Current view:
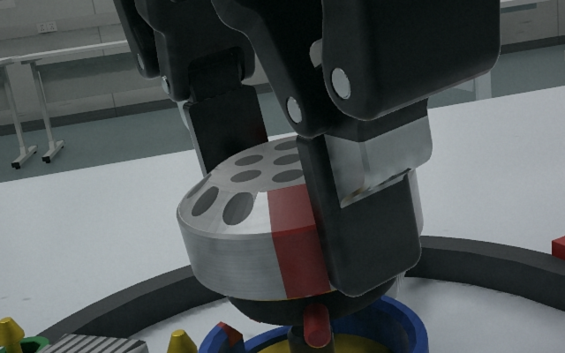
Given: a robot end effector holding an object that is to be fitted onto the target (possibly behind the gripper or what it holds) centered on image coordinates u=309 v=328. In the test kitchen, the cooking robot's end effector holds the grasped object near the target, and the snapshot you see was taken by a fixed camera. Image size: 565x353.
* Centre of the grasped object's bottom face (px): (314, 276)
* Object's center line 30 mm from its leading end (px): (292, 177)
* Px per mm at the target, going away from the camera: 2.0
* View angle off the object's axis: 61 degrees
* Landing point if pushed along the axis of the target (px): (318, 303)
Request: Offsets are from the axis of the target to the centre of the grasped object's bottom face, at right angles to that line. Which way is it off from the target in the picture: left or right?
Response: Right
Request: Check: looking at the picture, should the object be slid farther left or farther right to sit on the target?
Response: Farther left
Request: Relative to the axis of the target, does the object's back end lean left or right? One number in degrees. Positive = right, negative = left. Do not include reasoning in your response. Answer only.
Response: -5
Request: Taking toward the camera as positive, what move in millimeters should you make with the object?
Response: 12.8 mm
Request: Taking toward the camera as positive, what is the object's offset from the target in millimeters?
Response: -12.8 mm
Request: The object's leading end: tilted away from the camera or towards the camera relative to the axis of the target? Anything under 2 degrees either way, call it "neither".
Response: Away
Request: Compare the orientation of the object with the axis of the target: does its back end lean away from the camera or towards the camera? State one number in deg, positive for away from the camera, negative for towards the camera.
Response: -4
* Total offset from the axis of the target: 13.2 mm
